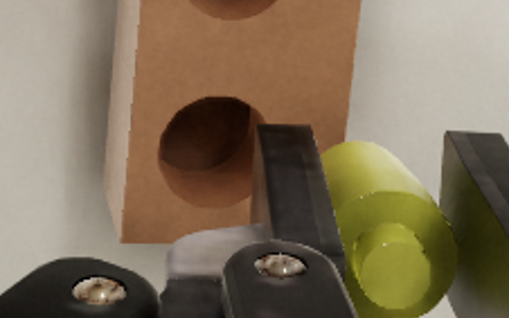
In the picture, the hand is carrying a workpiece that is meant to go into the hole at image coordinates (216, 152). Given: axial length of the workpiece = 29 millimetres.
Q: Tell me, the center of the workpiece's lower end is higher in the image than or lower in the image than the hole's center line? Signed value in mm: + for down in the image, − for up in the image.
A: -4.3
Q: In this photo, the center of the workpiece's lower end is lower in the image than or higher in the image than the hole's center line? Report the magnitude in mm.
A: 4.3 mm higher
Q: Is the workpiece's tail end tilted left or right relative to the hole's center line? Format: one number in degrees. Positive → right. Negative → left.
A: -9
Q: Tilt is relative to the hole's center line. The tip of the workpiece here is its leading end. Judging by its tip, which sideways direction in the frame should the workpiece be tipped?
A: Left
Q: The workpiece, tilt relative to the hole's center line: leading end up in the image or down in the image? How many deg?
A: 3 deg down
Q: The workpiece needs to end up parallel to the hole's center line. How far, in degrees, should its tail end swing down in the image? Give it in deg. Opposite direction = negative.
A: 3
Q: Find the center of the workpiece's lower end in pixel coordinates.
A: [356, 190]
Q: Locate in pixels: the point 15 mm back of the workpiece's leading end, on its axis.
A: [375, 231]
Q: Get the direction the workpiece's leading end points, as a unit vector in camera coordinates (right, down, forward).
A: [0.03, -0.13, 0.99]
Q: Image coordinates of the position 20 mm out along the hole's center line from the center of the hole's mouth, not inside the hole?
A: [244, 201]
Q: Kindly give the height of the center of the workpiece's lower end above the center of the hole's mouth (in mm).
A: 27.9
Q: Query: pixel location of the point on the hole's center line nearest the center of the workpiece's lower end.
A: [256, 223]
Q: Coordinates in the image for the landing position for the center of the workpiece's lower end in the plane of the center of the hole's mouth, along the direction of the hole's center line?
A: [302, 124]
